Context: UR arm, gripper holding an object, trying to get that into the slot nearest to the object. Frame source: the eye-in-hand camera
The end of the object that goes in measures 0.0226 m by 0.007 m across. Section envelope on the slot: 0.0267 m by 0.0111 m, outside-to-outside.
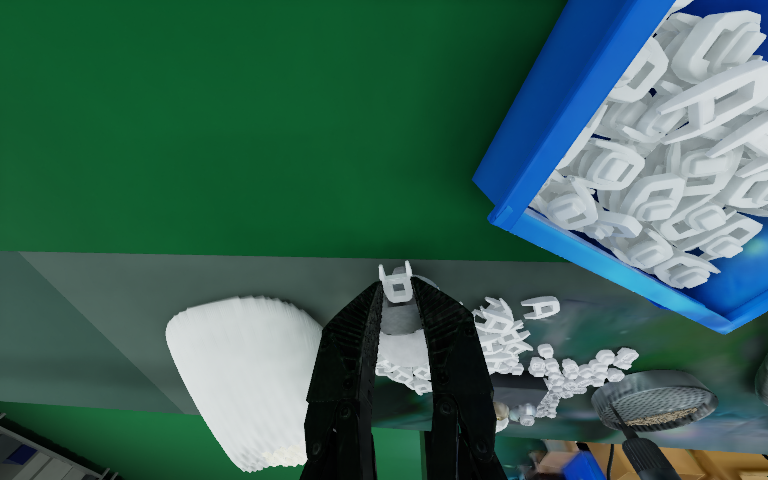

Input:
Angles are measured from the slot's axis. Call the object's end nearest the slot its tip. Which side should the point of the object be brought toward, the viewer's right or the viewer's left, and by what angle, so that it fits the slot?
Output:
The viewer's right, 2.4°

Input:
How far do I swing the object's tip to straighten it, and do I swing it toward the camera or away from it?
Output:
9.1°, away from the camera

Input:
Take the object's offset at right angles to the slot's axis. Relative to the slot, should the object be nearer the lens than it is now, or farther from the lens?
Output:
Farther

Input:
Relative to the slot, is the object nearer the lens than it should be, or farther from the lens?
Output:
Nearer

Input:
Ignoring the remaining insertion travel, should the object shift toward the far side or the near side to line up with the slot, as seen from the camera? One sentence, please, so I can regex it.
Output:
It should shift toward the far side.
